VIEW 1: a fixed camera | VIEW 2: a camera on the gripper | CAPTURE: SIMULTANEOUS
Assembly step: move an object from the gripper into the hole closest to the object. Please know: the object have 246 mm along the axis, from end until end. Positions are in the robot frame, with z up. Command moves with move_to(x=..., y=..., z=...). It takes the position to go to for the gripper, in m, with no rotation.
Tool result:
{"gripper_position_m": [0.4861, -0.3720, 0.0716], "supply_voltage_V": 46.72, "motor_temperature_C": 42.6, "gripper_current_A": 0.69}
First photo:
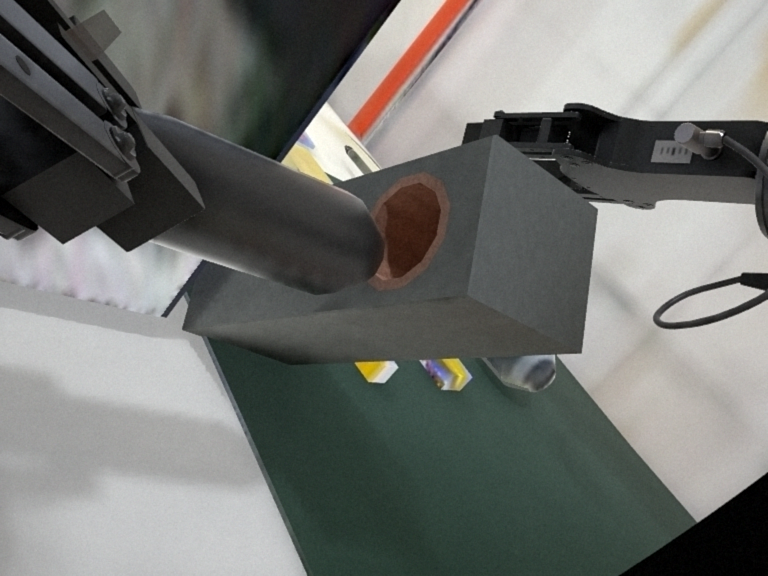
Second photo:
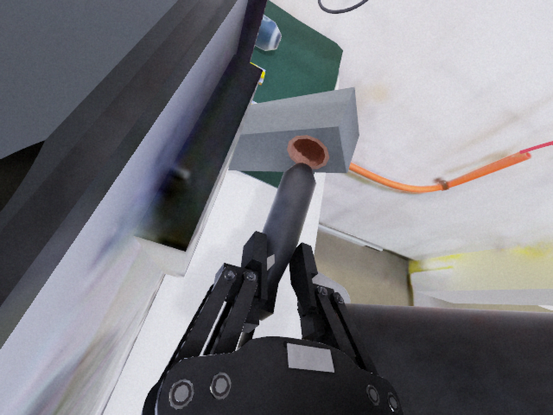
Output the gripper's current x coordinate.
0.4861 m
